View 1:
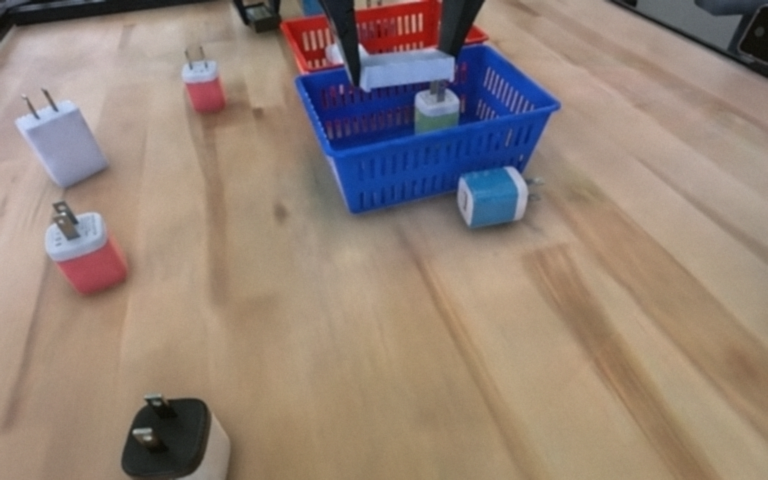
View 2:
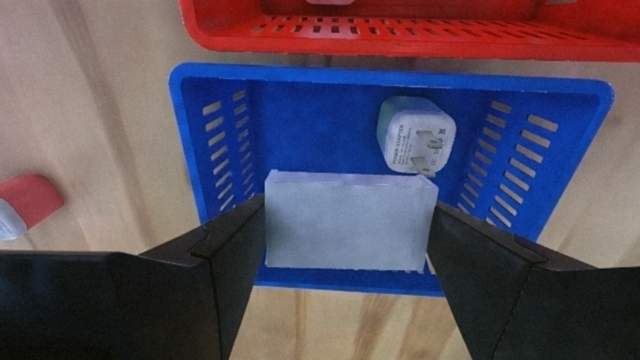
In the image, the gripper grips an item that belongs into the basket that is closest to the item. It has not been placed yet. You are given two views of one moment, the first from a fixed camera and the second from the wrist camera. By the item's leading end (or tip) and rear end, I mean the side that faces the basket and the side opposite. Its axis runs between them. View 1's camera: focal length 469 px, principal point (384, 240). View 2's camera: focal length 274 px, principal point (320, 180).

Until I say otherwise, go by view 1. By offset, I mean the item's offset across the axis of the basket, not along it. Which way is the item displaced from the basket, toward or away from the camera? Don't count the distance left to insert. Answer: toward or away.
toward
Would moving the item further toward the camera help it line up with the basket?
No
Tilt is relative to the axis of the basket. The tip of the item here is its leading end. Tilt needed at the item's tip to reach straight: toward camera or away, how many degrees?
Away, 11.7°
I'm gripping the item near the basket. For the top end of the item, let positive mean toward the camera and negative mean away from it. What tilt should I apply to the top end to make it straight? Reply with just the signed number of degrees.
11.7
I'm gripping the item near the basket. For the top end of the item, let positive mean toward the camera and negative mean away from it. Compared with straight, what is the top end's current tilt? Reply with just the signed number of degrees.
-11.7
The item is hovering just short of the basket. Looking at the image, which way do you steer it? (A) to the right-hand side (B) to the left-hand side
A
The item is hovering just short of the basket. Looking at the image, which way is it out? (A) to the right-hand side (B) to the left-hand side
B
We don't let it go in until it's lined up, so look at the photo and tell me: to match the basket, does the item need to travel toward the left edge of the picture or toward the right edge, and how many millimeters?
Toward the right edge, 11 mm
